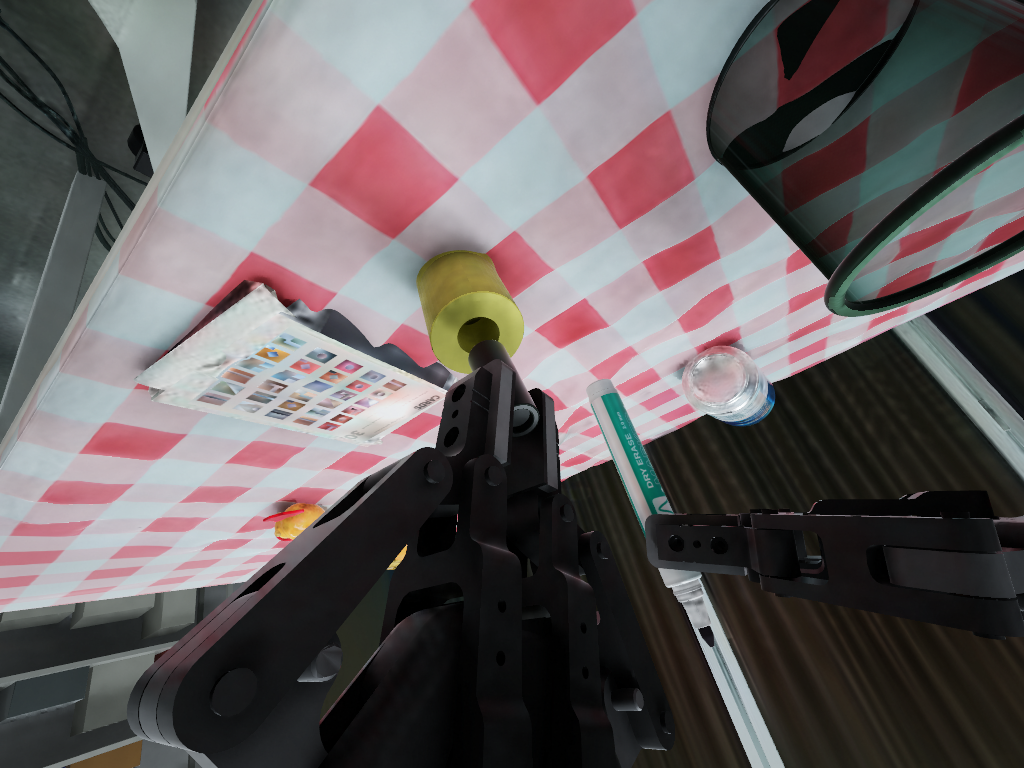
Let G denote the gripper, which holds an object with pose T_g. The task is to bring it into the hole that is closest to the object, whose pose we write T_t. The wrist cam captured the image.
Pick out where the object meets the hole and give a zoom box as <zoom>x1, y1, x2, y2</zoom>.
<zoom>370, 260, 570, 460</zoom>
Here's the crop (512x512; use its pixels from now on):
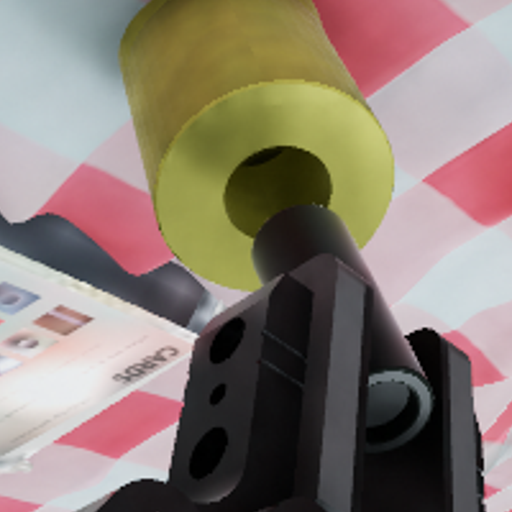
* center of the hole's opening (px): (278, 194)
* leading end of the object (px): (301, 249)
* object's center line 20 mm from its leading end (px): (334, 315)
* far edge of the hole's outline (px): (295, 236)
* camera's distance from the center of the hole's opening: 18.4 cm
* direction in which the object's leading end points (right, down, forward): [-0.29, -0.53, 0.80]
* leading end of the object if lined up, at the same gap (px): (301, 251)
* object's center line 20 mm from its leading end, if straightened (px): (333, 326)

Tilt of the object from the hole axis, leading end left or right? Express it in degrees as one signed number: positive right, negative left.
-2

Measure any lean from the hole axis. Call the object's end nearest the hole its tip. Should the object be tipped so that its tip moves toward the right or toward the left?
Its tip should move toward the right.

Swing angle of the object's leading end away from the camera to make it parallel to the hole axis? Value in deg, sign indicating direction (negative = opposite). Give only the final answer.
-5

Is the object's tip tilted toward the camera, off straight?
No.
